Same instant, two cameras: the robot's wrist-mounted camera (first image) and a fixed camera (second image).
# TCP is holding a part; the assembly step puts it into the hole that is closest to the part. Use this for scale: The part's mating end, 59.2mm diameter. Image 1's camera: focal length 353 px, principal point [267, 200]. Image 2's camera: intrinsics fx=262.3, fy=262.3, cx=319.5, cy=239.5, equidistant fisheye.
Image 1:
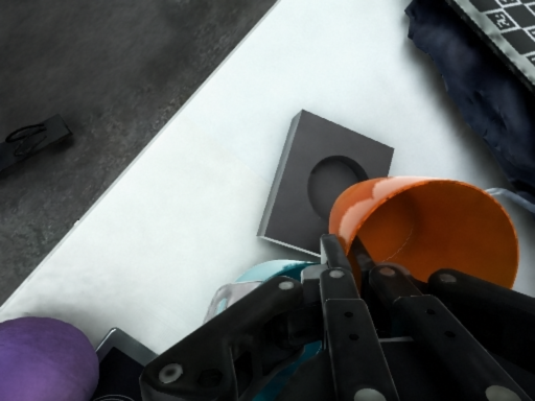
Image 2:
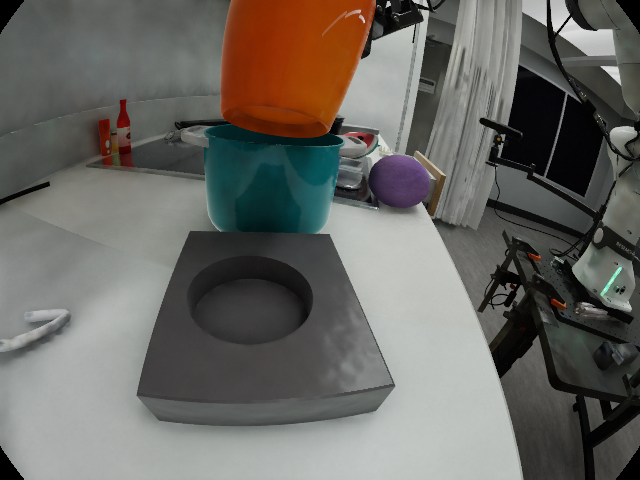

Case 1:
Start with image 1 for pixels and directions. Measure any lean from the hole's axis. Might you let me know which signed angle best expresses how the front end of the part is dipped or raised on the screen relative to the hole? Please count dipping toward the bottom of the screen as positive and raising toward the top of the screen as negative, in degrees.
-16°
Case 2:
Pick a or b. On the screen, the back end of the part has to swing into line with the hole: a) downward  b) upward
b
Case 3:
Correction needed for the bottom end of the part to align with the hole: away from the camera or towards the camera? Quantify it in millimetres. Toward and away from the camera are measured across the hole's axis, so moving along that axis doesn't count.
away, 23 mm
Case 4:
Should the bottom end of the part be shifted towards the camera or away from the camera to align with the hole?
away
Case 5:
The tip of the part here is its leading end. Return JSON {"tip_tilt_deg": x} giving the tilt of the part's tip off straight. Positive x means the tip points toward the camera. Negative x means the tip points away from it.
{"tip_tilt_deg": -15}
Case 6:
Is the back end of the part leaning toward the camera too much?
Yes
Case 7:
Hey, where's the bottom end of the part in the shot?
[368, 219]
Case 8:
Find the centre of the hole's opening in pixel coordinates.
[340, 189]
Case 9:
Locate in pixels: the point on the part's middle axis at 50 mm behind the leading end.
[402, 246]
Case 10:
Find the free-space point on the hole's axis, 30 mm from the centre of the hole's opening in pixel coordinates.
[358, 185]
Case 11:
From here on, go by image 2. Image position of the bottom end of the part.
[274, 124]
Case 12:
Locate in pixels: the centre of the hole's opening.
[249, 292]
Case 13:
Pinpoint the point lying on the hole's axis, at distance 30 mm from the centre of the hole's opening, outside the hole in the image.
[248, 237]
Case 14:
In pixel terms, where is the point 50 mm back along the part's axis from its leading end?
[294, 37]
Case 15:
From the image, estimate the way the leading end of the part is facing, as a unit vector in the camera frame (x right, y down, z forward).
[-0.16, 0.98, 0.15]
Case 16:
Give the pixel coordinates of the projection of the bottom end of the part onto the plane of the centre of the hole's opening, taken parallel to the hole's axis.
[265, 253]
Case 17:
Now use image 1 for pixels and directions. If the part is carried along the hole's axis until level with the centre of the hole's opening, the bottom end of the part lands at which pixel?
[321, 223]
